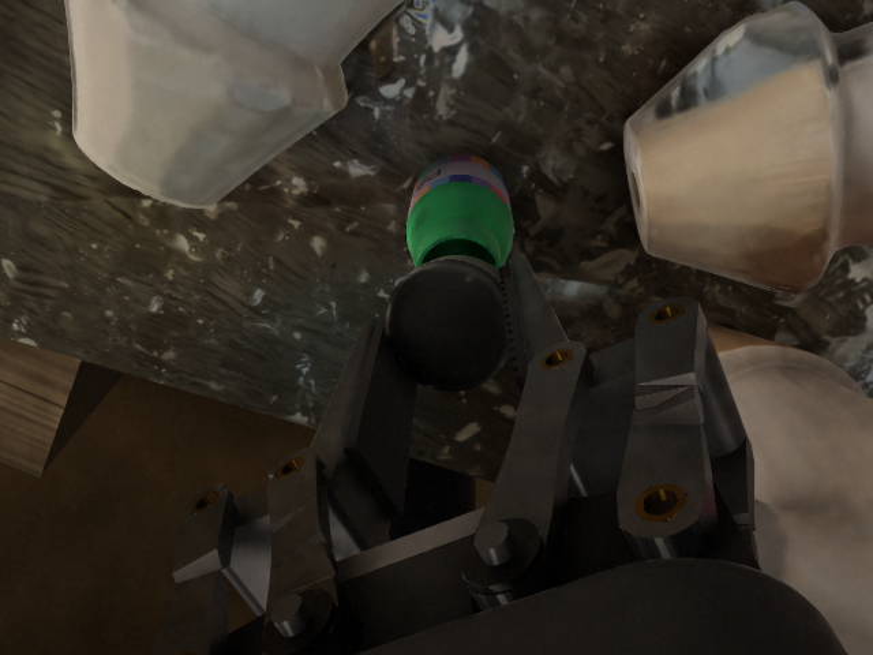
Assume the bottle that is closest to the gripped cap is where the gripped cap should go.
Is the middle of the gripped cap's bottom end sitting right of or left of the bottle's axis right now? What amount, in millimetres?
0 mm
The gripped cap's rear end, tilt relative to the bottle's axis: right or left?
left
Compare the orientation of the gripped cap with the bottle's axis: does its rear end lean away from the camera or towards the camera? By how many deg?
towards, 19°
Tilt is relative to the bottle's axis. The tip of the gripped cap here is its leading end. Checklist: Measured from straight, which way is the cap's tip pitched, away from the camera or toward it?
The tip is pitched 19° away from the camera.
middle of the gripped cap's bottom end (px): [458, 318]
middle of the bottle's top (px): [458, 276]
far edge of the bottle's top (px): [457, 315]
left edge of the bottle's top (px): [414, 275]
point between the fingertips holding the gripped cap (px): [457, 322]
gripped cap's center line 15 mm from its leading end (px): [449, 326]
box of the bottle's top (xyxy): [415, 235, 501, 314]
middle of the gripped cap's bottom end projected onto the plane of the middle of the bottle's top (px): [459, 275]
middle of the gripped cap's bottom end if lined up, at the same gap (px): [457, 318]
